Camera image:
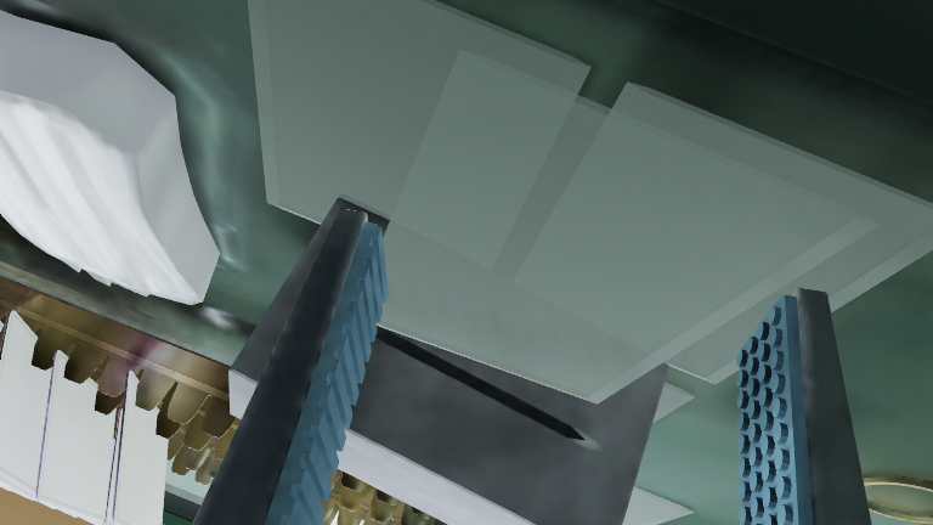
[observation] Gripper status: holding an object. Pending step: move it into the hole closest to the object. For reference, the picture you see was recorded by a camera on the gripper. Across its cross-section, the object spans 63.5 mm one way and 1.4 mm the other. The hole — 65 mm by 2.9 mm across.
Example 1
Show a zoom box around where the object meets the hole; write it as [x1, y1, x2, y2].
[260, 5, 780, 525]
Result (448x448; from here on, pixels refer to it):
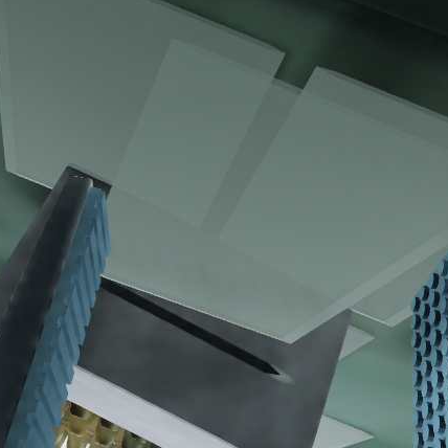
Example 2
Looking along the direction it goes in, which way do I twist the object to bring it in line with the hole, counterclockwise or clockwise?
Twist it 8.6° clockwise.
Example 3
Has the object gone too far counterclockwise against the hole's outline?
Yes
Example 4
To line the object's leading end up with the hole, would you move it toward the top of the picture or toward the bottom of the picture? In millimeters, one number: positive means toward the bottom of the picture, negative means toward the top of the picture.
3.9
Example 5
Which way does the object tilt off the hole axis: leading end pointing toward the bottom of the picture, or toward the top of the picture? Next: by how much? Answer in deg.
down, 2.2°
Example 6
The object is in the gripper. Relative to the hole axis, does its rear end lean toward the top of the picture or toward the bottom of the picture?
up
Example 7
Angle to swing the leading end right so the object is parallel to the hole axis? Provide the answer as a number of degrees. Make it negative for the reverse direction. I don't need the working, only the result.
0.9
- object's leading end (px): [187, 306]
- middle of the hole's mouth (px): [177, 321]
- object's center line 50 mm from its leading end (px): [257, 229]
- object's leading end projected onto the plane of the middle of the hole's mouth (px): [185, 308]
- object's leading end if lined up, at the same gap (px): [179, 319]
